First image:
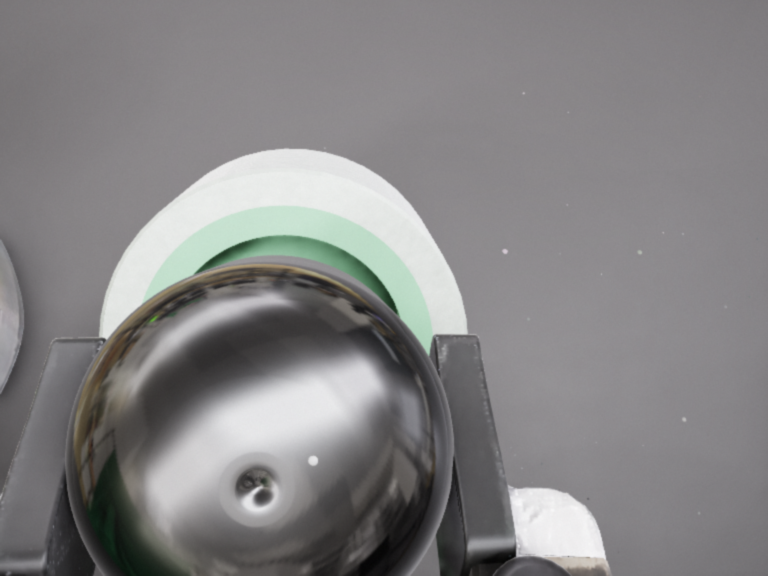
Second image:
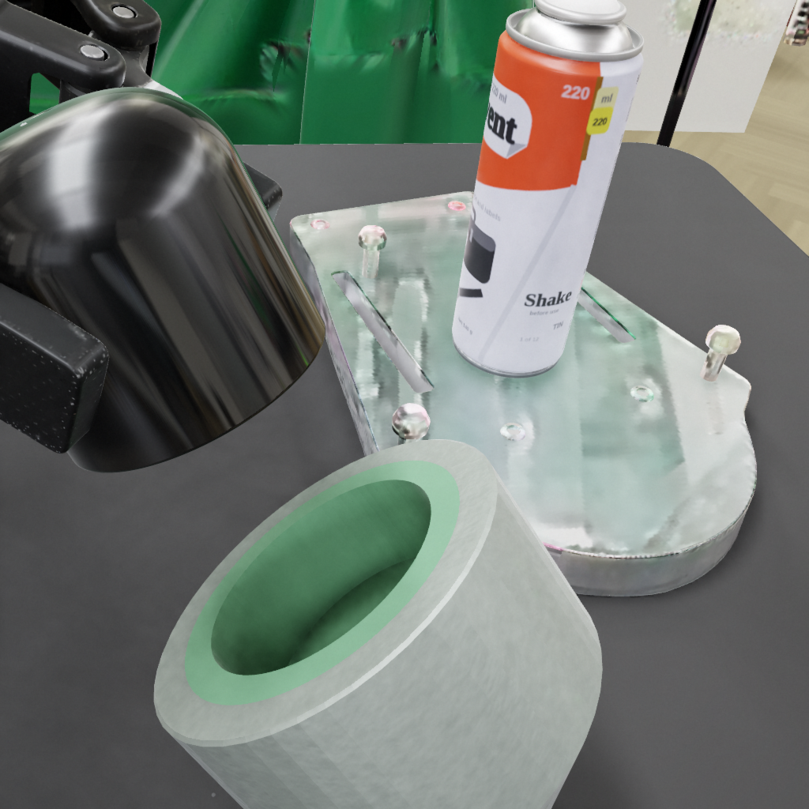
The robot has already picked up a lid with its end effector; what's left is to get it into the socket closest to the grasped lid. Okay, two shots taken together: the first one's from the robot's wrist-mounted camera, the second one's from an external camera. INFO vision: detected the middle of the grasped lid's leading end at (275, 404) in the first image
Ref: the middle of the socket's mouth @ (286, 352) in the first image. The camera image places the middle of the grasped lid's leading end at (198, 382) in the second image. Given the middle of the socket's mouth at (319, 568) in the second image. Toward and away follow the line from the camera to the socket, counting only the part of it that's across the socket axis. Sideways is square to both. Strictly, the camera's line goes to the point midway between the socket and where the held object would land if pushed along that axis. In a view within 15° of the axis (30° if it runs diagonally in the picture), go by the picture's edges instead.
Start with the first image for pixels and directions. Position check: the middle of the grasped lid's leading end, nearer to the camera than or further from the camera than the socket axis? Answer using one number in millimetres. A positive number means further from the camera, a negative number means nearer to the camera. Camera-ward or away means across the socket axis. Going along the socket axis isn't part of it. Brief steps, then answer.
The first image: leading end at (275, 404), socket at (286, 352)
The second image: leading end at (198, 382), socket at (319, 568)
Let g be the gap along the axis, d the offset away from the first image's camera, and s the offset to the right in the first image
s ≈ -0.4 mm
In the first image it looks 9.4 mm out along the axis: 0.33 g + 0.94 d = 9.4
In the second image it looks 42.1 mm out along the axis: 0.9 g + 0.39 d - 0.22 s = 42.1
Solving: g = 49.9 mm, d = -7.5 mm
Answer: -7.5
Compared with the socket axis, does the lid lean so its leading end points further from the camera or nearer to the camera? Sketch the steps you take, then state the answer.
Leading end at (275, 404)
50 mm back along its center line: (258, 481)
If it were straight, that would be at (248, 564)
The difference has a component of 78.5 px nearer to the camera
At about 7.47 px/mm, that's 78.5 / 7.47 = 10.5 mm
Its tail end leans asin(10.5 / 50) = 12° that way, so its leading end points further from the camera
Answer: Further
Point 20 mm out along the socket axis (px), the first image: (281, 382)
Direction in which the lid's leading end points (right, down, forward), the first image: [-0.09, -0.05, 0.99]
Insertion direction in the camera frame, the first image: [-0.06, -0.25, 0.97]
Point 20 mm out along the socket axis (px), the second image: (265, 501)
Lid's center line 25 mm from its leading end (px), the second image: (130, 268)
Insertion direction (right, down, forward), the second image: [0.53, 0.77, 0.35]
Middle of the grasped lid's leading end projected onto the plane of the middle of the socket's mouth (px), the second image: (342, 566)
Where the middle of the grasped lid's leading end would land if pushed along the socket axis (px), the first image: (289, 322)
